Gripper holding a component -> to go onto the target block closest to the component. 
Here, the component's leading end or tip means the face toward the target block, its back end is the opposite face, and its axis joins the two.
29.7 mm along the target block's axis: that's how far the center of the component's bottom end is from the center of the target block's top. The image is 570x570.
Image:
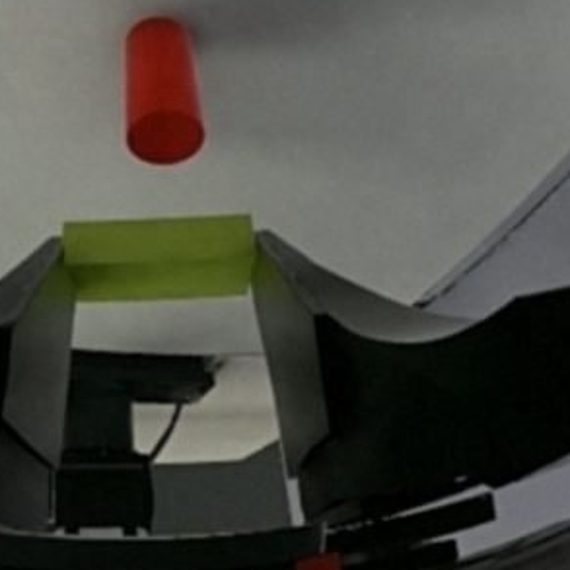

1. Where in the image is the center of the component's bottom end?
(158, 241)
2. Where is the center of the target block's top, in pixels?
(165, 139)
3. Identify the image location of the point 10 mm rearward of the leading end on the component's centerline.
(159, 272)
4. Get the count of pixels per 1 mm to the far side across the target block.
2.3
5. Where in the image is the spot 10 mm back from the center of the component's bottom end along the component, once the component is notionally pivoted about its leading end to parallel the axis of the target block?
(160, 271)
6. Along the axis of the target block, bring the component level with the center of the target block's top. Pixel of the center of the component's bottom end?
(153, 163)
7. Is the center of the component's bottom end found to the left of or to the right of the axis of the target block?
left
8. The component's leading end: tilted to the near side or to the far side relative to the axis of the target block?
near side
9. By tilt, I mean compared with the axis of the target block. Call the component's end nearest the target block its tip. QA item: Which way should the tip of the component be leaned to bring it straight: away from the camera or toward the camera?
The tip should be leaned 4° away from the camera.
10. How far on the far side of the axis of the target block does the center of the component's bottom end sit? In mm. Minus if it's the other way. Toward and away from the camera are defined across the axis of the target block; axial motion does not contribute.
10.5
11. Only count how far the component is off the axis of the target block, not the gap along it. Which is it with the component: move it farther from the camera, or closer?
Move it closer to the camera, 10.5 mm.
